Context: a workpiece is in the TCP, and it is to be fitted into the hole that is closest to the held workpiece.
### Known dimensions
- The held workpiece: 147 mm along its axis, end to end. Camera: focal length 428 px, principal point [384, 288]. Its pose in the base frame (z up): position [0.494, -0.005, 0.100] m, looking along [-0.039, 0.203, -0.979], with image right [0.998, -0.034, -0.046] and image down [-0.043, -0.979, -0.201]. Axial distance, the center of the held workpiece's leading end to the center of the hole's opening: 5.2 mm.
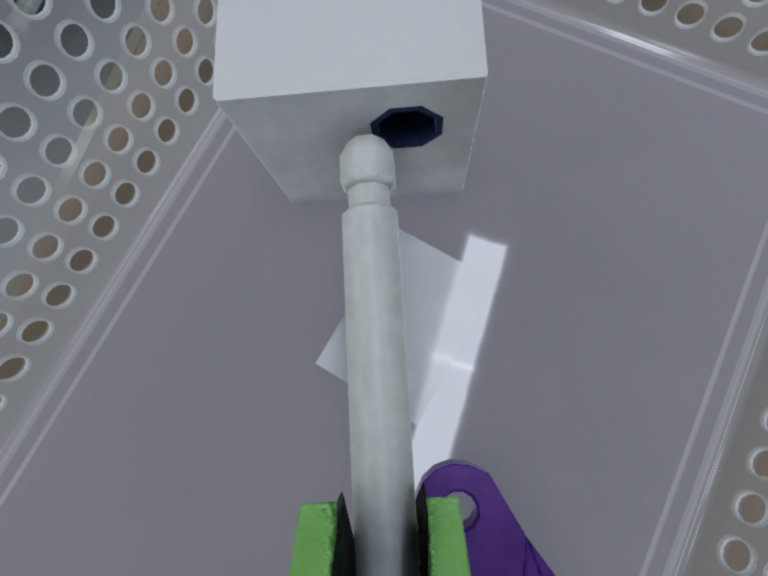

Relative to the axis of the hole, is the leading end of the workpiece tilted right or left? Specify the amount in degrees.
1° left
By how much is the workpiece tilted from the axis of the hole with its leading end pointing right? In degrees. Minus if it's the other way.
-1
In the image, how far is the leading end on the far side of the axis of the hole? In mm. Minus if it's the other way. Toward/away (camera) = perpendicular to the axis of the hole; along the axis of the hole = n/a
-3.2
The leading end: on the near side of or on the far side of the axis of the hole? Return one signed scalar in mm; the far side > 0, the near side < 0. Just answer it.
-3.2
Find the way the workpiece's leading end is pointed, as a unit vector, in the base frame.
[-0.02, 1.00, 0.02]
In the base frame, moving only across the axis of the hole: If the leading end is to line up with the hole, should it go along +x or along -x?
+x
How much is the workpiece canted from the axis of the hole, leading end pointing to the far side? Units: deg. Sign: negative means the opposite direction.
-1
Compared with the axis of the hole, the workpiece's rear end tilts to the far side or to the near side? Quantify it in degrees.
1° to the far side
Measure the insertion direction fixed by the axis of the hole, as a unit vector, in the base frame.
[0.00, 1.00, 0.00]
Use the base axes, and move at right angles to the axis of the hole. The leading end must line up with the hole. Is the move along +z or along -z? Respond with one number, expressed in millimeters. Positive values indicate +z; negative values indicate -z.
-3.4
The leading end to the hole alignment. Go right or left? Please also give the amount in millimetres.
9.6 mm right
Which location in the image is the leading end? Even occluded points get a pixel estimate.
[366, 143]
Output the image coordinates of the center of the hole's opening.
[406, 128]
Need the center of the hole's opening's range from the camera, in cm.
11.0 cm
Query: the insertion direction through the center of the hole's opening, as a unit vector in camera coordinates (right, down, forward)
[-0.03, -0.98, 0.20]
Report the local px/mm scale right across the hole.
4.2
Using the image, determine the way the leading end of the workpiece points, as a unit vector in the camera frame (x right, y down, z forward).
[-0.05, -0.98, 0.19]
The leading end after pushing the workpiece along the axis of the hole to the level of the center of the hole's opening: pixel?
[366, 123]
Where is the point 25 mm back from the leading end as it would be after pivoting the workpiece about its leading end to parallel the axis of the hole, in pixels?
[369, 247]
